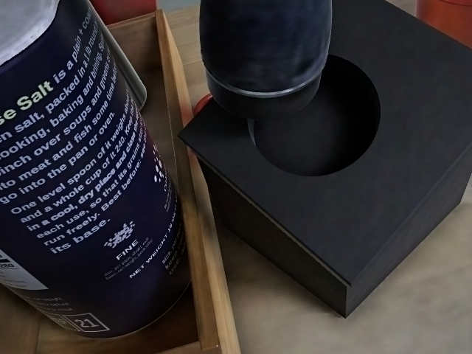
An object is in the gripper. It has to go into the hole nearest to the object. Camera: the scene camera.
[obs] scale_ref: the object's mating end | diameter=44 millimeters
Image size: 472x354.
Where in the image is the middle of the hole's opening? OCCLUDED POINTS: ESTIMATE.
(311, 112)

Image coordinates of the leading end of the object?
(262, 77)

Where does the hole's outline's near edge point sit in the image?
(323, 175)

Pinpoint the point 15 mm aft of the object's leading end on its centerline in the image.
(263, 45)

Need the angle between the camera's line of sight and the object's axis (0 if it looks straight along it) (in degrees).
45°

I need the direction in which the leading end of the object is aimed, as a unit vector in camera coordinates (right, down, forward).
[0.03, 0.52, 0.85]

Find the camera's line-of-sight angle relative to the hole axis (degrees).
24°

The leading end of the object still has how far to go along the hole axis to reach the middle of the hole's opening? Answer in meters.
0.0074 m

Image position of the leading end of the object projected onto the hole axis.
(310, 103)

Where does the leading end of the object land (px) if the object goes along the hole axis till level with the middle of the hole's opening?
(265, 86)

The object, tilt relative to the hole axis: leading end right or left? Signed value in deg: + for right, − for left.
-12

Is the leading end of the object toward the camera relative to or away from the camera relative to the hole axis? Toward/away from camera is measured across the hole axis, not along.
away

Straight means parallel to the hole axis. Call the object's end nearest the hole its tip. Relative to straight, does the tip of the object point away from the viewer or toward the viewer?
toward

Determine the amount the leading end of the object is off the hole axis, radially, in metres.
0.0213 m
